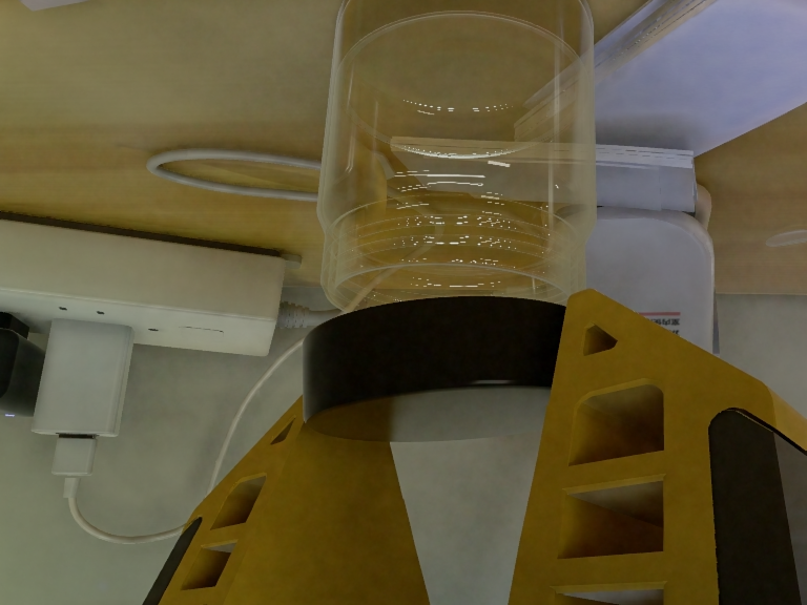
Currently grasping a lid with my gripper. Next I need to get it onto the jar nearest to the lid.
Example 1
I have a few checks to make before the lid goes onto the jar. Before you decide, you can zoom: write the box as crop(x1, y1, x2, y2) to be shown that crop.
crop(140, 115, 630, 605)
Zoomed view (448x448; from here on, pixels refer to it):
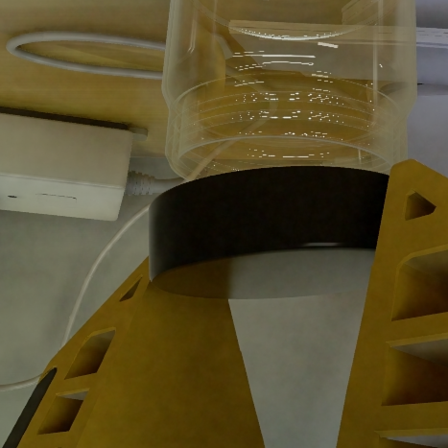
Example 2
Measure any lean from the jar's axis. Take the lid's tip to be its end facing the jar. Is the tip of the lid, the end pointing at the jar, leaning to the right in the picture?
No
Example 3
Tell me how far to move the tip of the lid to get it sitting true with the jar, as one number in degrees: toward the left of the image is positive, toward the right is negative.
-7°
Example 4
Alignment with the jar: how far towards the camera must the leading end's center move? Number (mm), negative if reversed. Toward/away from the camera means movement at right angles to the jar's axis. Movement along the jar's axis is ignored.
0
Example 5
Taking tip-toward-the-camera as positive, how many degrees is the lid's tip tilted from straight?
-3 degrees
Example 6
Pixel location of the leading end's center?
(281, 205)
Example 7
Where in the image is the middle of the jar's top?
(283, 172)
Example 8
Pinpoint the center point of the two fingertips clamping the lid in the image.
(294, 216)
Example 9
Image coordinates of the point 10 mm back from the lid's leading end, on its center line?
(286, 258)
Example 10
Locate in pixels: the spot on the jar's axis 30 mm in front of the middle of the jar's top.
(276, 335)
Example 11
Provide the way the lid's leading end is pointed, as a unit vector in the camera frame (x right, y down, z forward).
[-0.06, -0.94, 0.34]
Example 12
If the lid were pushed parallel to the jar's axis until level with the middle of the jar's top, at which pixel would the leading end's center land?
(283, 172)
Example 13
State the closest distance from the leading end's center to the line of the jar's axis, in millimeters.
0
